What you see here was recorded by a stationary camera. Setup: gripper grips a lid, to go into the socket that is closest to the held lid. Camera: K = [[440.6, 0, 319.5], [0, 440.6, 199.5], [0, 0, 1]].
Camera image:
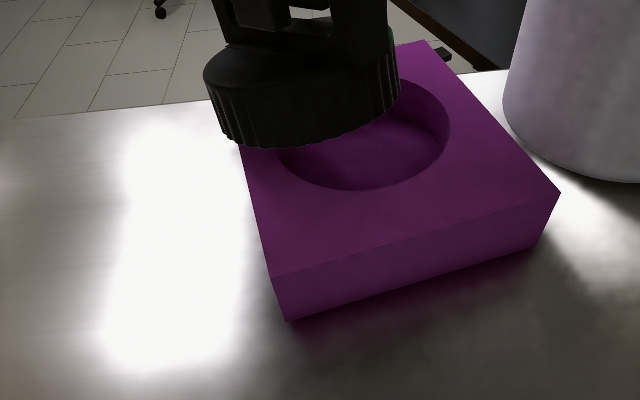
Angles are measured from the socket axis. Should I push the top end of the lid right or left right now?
Right
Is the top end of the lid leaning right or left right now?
Left
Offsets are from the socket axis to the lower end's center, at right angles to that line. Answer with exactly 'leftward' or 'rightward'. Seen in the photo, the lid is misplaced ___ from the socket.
leftward
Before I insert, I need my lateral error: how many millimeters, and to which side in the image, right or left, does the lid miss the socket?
18.3 mm, left
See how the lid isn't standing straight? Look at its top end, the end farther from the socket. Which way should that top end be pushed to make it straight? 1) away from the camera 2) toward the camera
2
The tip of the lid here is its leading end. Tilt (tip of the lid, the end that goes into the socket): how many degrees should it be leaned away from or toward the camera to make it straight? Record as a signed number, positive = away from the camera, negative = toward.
12°
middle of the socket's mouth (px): (358,124)
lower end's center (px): (308,101)
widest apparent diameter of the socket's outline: 180 px
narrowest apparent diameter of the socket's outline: 116 px
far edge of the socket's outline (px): (351,74)
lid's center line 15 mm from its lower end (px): (299,63)
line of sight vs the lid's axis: 67 degrees
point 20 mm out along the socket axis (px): (356,81)
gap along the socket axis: 11.6 mm
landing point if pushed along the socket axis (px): (312,125)
